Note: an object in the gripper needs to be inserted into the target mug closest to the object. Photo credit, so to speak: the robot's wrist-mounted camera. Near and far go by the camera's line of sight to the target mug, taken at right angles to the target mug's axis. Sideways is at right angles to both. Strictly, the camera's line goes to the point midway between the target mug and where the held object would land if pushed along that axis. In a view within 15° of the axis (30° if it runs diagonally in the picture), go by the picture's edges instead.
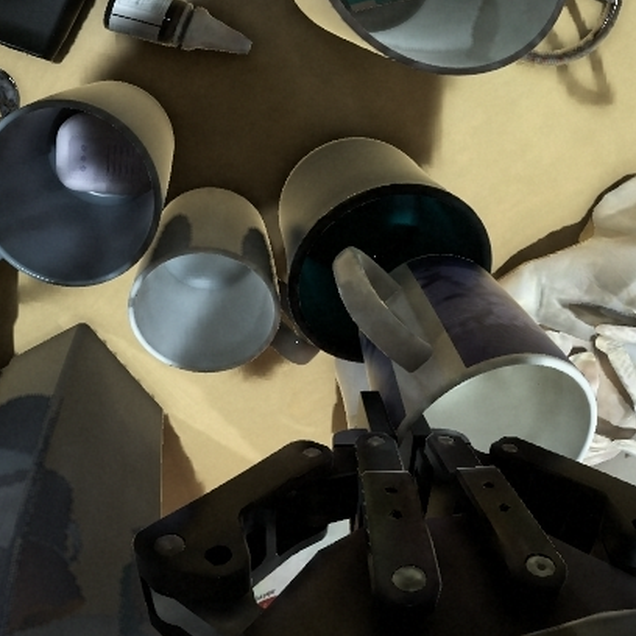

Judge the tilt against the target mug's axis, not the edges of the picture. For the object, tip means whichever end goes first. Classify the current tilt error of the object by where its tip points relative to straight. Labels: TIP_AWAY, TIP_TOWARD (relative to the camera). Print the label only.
TIP_AWAY
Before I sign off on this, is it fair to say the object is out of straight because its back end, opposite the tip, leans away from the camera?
No
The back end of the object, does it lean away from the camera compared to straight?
No
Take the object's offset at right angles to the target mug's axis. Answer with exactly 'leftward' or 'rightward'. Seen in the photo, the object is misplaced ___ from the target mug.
rightward
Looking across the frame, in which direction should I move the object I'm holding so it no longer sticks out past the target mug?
To the left.
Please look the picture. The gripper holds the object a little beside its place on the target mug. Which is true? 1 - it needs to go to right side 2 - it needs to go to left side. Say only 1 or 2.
2
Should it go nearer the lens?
Yes
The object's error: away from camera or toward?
Away from the camera.
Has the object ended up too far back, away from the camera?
Yes
